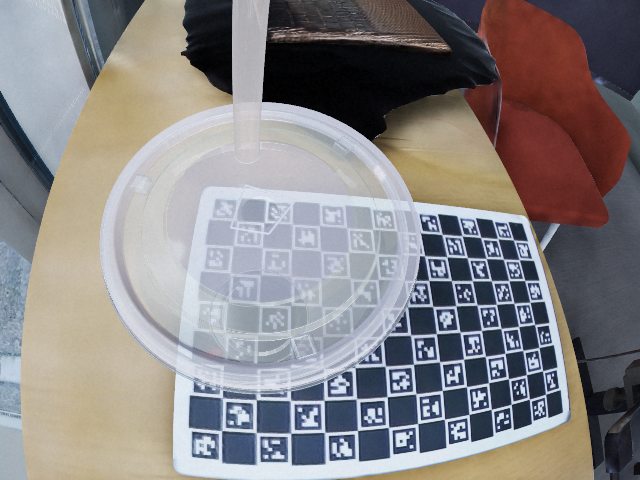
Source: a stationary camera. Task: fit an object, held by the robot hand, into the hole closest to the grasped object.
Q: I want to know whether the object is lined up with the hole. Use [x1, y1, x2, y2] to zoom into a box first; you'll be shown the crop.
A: [70, 0, 330, 260]
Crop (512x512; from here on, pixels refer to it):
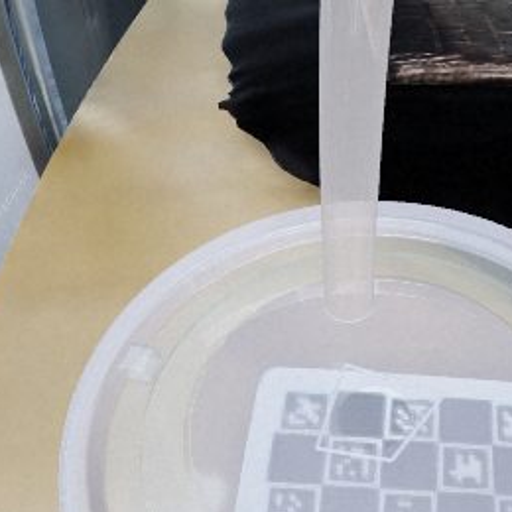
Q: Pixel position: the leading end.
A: (349, 304)
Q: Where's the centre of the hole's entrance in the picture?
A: (377, 406)
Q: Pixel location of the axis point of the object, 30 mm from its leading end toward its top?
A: (352, 84)
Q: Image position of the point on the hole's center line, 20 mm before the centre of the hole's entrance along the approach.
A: (379, 319)
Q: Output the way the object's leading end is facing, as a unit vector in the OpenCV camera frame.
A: [-0.17, 0.45, 0.88]
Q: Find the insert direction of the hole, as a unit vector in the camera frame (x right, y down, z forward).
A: [-0.16, 0.45, 0.88]
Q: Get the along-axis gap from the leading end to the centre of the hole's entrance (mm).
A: 22.6 mm
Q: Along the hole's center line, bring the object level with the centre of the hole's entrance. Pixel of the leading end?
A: (353, 405)
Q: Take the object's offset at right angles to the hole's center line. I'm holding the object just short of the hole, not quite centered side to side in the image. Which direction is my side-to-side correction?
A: Rightward.
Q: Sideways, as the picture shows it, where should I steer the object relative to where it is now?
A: Further right
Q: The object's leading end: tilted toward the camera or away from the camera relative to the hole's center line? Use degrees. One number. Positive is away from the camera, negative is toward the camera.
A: 0
